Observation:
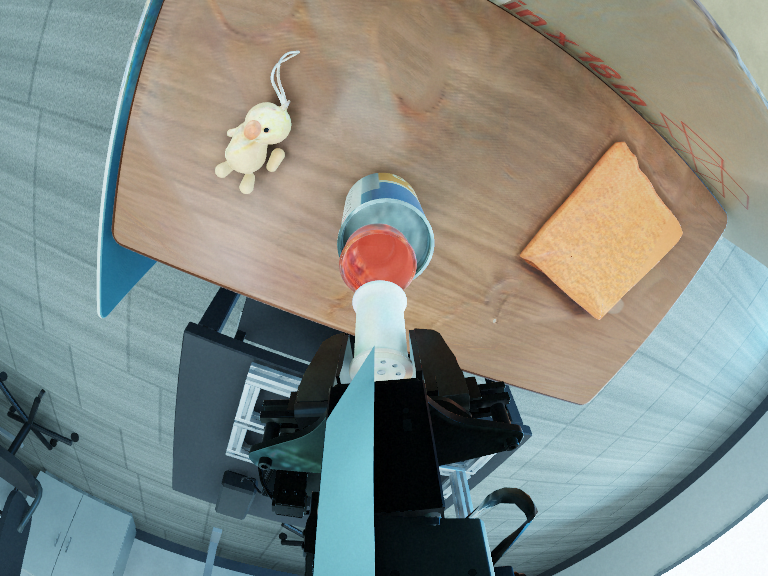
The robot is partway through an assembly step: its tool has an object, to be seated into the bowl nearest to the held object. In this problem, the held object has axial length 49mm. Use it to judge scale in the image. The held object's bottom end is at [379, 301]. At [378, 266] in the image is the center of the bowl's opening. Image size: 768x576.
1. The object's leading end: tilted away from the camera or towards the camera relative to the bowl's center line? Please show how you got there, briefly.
If it were straight, the object would be seen about 33° from end-on
It's seen about 41° from end-on
Its tail end leans 41 - 33 = 8° away from the camera, so its leading end points towards the camera
Answer: towards

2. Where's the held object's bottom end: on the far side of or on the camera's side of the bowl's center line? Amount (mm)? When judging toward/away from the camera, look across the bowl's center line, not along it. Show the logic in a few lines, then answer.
Leading end at [379, 301], bowl at [378, 266]
Gap along the axis ≈ 29.7 mm
Pushed straight in, it lands at [378, 275]
Its miss has a component of 8.3 px away from the camera
Scale that way ≈ 1.46 px/mm
Offset = 8.3 / 1.46 = 5.7 mm
Answer: far side, 5.7 mm

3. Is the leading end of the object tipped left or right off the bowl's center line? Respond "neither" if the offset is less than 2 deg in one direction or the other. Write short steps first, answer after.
Leading end at [379, 301]
30 mm back along its center line: [380, 342]
If it were straight, that would be at [381, 335]
The difference has a component of 1.4 px left
At about 2.09 px/mm, that's 1.4 / 2.09 = 0.7 mm
Its tail end leans asin(0.7 / 30) = 1° that way, so its leading end points right
Answer: neither

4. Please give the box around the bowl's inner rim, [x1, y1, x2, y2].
[343, 234, 413, 296]

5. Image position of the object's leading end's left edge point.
[352, 302]

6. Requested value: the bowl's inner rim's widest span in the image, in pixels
70 px

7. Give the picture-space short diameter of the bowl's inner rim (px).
62 px

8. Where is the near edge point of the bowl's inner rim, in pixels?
[376, 234]

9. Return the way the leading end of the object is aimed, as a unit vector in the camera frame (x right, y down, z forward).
[-0.02, -0.63, 0.78]

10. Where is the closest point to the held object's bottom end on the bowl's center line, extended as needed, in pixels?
[379, 292]
